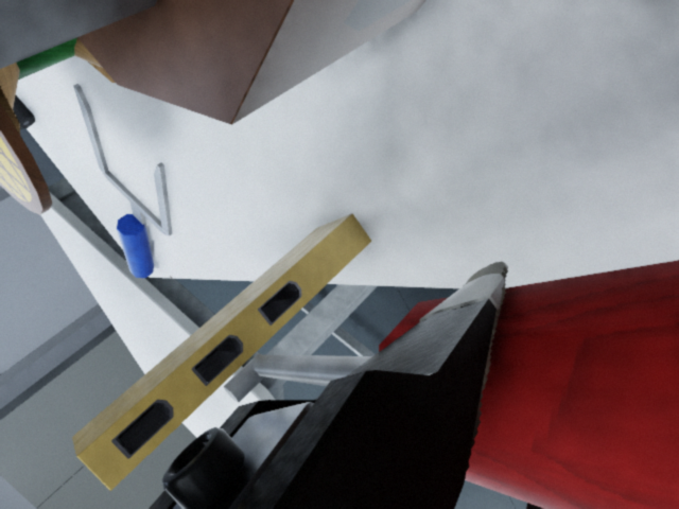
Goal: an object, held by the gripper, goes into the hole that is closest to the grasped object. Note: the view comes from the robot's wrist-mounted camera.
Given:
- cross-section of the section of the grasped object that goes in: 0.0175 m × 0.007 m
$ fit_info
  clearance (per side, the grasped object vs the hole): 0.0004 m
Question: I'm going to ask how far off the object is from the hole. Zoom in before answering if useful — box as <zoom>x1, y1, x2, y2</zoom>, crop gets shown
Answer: <zoom>190, 270, 420, 500</zoom>
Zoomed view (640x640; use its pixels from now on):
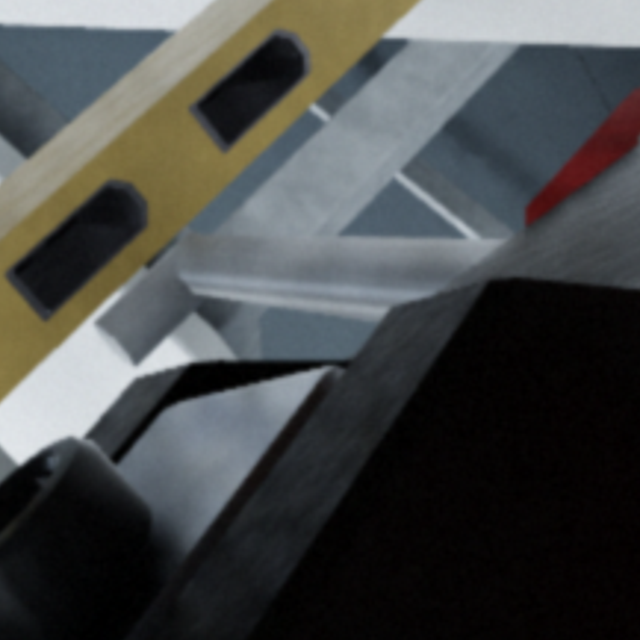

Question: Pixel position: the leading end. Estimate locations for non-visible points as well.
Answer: (159, 293)

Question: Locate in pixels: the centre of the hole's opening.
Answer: (83, 244)

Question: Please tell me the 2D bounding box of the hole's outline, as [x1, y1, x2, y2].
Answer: [18, 187, 140, 311]

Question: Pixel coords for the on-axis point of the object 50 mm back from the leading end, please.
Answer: (302, 317)

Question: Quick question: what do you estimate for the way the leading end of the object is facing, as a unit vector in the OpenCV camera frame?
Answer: [-0.43, 0.18, 0.88]

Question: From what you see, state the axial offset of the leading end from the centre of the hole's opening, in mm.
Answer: 20 mm

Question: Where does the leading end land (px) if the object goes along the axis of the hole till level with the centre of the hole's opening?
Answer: (107, 283)

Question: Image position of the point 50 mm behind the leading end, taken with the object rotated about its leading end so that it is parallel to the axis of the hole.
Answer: (348, 330)

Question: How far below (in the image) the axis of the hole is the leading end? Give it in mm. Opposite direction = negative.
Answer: 5

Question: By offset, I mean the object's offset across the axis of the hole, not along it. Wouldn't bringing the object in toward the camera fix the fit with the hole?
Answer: Yes

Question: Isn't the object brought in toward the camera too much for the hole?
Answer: No

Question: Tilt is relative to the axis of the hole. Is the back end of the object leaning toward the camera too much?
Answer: Yes

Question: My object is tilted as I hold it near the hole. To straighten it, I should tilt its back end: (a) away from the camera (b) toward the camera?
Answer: a
